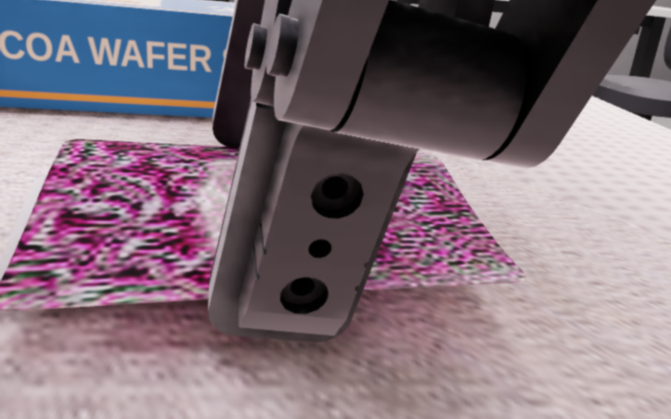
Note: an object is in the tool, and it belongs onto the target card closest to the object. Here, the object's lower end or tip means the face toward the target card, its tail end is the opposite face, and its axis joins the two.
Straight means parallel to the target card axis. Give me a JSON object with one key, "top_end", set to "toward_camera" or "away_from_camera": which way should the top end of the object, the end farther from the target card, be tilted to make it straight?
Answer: {"top_end": "away_from_camera"}
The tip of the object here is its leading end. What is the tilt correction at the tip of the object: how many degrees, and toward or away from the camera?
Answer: 8° toward the camera
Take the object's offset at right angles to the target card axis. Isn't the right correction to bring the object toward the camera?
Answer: No
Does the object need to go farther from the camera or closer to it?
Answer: Farther from the camera, by 18 mm.
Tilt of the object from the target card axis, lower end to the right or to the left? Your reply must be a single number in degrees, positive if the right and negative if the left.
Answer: 0
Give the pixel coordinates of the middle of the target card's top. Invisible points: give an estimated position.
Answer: [226, 212]
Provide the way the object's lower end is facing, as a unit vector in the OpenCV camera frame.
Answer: [-0.11, 0.87, 0.48]
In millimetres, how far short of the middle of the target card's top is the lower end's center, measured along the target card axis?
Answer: 8 mm
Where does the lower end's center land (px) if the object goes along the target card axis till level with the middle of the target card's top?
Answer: [267, 249]
